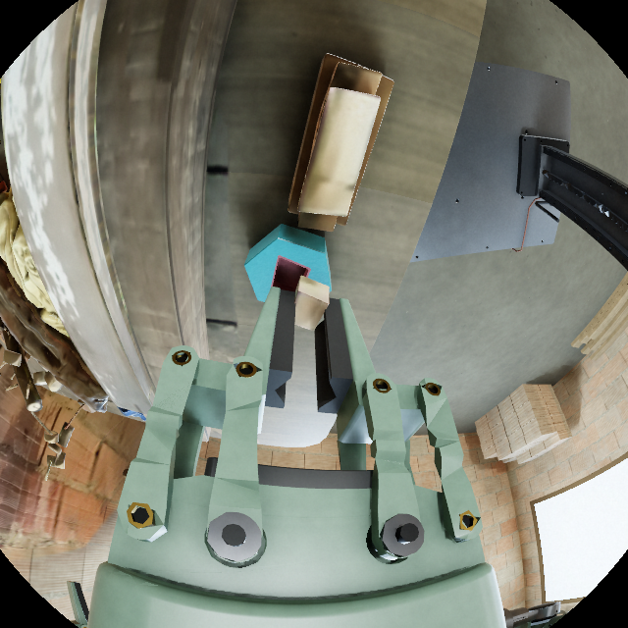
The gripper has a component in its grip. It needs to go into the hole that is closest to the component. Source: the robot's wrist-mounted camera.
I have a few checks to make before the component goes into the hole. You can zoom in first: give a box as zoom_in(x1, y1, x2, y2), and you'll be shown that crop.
zoom_in(240, 220, 360, 340)
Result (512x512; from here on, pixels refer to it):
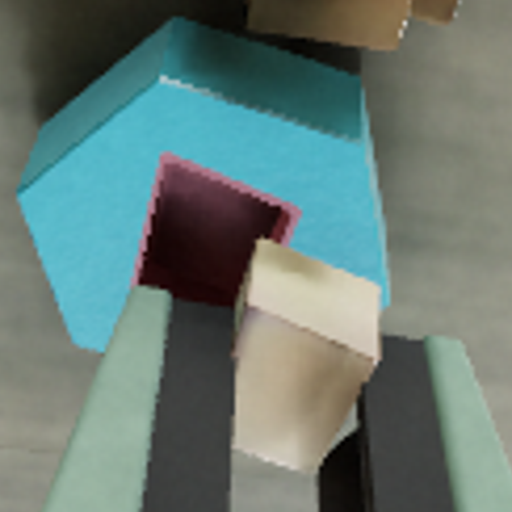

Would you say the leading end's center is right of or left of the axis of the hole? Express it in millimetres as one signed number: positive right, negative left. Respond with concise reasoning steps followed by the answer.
Leading end at (290, 321), hole at (205, 251)
Gap along the axis ≈ 16.2 mm
Pushed straight in, it lands at (294, 237)
Its miss has a component of 87.1 px right
Scale that way ≈ 8.11 px/mm
Offset = 87.1 / 8.11 = 10.7 mm
Answer: 10.7

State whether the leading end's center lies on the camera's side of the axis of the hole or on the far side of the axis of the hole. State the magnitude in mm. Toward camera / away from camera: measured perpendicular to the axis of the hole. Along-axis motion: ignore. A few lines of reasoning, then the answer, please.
Leading end at (290, 321), hole at (205, 251)
Gap along the axis ≈ 16.2 mm
Pushed straight in, it lands at (294, 237)
Its miss has a component of 22.1 px towards the camera
Scale that way ≈ 6.54 px/mm
Offset = 22.1 / 6.54 = 3.4 mm
Answer: 3.4 mm to the camera's side

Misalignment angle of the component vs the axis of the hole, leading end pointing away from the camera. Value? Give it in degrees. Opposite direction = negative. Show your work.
If it were straight, the component would be seen about 40° from end-on
It's seen about 41° from end-on
Its rear end leans 41 - 40 = 1° away from the camera, so its leading end points towards the camera
Answer: -1
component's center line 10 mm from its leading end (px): (287, 384)
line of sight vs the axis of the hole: 37°
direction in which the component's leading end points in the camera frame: [0.01, -0.71, 0.70]
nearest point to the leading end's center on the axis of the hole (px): (193, 335)
